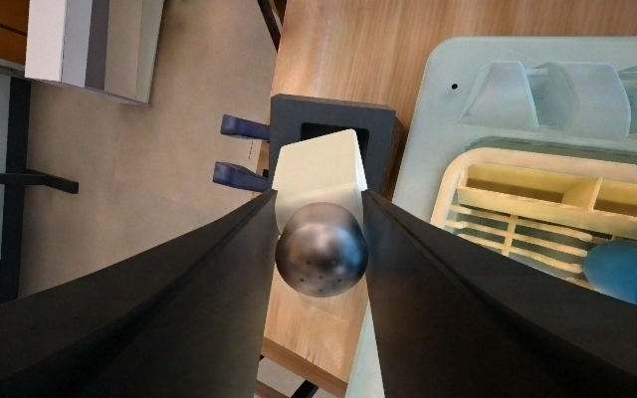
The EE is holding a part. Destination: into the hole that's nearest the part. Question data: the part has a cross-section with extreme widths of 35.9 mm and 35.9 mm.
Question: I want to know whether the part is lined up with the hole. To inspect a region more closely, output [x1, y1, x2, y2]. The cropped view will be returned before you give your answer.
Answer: [220, 30, 510, 320]
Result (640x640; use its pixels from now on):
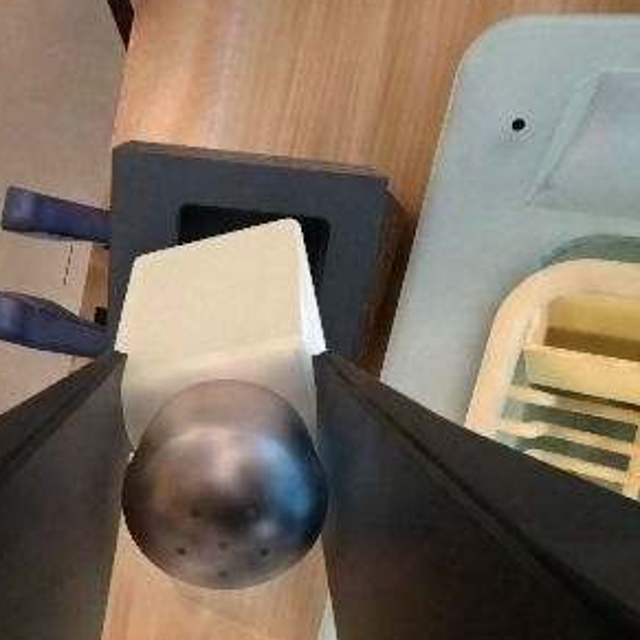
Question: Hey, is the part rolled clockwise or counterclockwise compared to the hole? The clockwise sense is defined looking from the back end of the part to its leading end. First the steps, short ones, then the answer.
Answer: Across its leading end, its midline runs from [156, 331] to [314, 294]
Matched to the hole, that would run from [153, 304] to [314, 321]
So it's rolled about 20° counterclockwise
Answer: counterclockwise
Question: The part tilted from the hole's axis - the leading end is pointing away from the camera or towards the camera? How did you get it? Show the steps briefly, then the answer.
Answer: If it were straight, the part would be seen about 18° from end-on
It's seen about 20° from end-on
Its back end leans 20 - 18 = 2° away from the camera, so its leading end points towards the camera
Answer: towards
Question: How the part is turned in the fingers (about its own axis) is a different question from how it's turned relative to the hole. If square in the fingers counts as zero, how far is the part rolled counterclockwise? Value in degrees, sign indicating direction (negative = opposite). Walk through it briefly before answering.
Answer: Across its leading end, its midline runs from [156, 331] to [314, 294]
Square in the fingers, that would run from [153, 312] to [315, 314]
So it's rolled about 15° counterclockwise
Answer: 15
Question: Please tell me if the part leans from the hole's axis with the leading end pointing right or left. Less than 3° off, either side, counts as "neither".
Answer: neither
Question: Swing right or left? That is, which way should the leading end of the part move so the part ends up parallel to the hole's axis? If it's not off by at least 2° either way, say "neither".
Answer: neither
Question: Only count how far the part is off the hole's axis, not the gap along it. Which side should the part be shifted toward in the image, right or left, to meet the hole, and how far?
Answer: Right, 2.9 mm
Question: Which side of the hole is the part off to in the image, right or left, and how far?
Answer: Left, 2.9 mm
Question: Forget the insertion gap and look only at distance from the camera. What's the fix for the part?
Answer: Move it away from the camera.
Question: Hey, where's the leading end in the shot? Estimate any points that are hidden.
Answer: [234, 313]
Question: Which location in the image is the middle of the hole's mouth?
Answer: [245, 285]
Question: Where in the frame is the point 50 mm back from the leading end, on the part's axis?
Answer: [230, 429]
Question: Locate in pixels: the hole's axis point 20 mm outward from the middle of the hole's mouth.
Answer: [246, 308]
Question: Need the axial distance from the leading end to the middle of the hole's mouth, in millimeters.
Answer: 34.2 mm
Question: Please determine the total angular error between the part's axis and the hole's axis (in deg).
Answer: 2°
